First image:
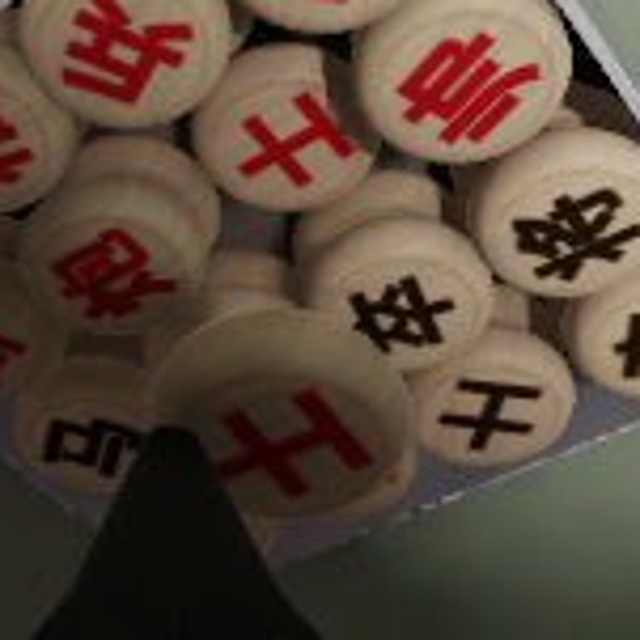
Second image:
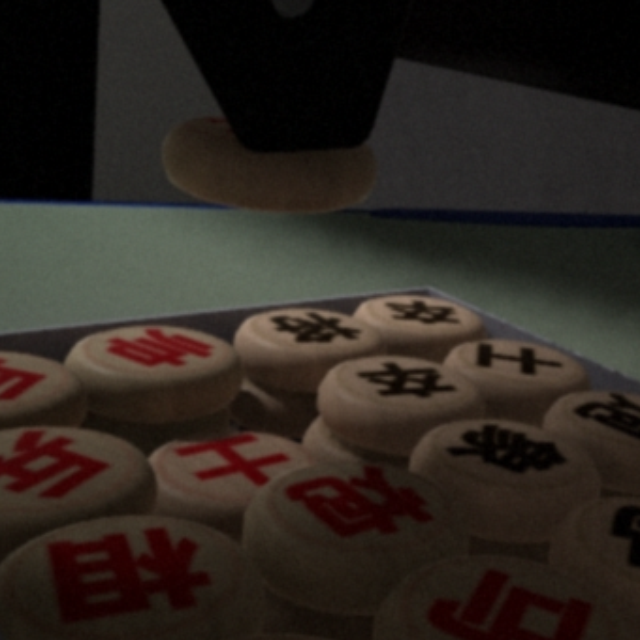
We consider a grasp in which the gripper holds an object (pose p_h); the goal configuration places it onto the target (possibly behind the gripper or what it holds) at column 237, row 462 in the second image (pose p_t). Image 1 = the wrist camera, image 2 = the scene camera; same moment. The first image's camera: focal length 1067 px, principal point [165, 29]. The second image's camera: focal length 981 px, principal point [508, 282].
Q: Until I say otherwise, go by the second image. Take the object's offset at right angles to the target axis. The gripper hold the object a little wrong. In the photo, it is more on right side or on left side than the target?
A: Right side
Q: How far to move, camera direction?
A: 3 mm away from the camera.
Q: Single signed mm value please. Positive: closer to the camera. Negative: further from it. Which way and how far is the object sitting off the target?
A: 3
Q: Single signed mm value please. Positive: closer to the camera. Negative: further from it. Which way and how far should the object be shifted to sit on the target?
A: -3
